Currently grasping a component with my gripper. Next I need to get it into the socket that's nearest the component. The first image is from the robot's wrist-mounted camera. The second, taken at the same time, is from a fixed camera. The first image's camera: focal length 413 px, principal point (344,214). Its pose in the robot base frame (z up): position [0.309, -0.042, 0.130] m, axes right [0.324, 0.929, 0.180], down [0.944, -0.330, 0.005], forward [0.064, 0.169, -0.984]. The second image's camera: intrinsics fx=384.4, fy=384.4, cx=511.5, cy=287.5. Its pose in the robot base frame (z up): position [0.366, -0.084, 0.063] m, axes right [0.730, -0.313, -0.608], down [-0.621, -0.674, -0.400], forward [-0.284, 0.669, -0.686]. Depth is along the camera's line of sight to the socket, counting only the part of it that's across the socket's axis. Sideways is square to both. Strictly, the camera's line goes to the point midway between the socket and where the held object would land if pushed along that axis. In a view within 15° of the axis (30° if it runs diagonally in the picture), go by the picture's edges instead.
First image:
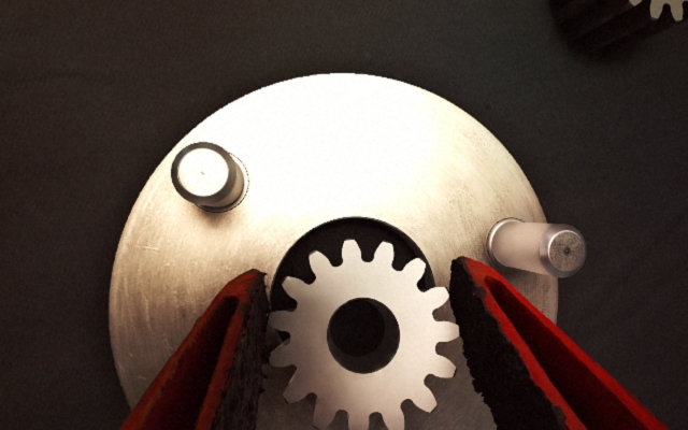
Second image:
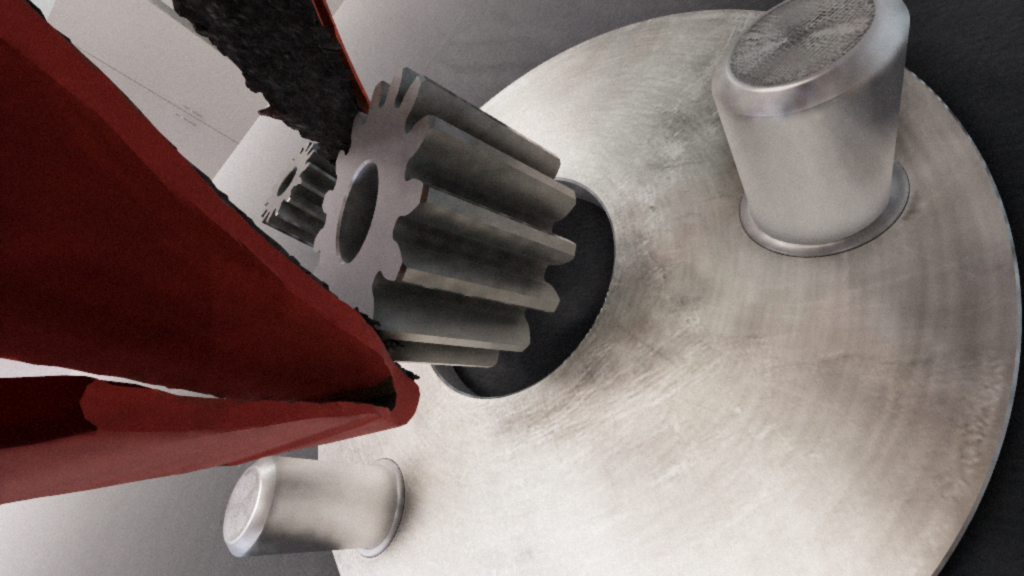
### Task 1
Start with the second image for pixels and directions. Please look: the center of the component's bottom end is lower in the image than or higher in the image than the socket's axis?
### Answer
Higher
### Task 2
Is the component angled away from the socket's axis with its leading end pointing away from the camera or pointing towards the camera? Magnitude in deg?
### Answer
Towards, 1°
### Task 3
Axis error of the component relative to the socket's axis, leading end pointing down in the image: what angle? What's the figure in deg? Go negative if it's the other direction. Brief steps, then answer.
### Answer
Leading end at (490,253)
20 mm back along its center line: (390,222)
If it were straight, that would be at (406,192)
The difference has a component of 33.6 px down in the image
At about 6.47 px/mm, that's 33.6 / 6.47 = 5.2 mm
Its tail end leans asin(5.2 / 20) = 15° that way, so its leading end points up in the image
Final answer: -15
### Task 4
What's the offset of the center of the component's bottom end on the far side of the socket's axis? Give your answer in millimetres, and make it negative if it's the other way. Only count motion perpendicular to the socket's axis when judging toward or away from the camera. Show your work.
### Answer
The second image: leading end at (490,253), socket at (503,277)
The first image: leading end at (357,327), socket at (355,301)
Let g be the gap along the axis, d the offset away from the second image's camera, and s the offset downward in the second image
s ≈ -2.6 mm
In the second image it looks 4.7 mm out along the axis: 0.75 g + 0.66 d + 0.01 s = 4.7
In the first image it looks -4.7 mm across the axis (right is positive): 1.0 d + 0.07 s = -4.7
Solving: g = 10.3 mm, d = -4.5 mm
Final answer: -4.5
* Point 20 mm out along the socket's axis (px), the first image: (372,318)
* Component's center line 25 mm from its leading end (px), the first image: (363,334)
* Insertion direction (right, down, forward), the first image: [-0.18, 0.00, 0.98]
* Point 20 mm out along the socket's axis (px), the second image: (434,231)
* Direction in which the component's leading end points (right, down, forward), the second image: [0.74, 0.18, 0.64]
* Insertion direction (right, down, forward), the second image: [0.61, 0.40, 0.69]
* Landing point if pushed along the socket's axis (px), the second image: (522,276)
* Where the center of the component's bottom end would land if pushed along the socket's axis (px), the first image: (349,318)
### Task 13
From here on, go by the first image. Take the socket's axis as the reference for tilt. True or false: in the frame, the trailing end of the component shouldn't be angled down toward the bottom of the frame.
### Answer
False
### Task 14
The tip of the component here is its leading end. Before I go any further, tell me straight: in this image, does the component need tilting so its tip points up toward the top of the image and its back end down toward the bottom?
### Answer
Yes
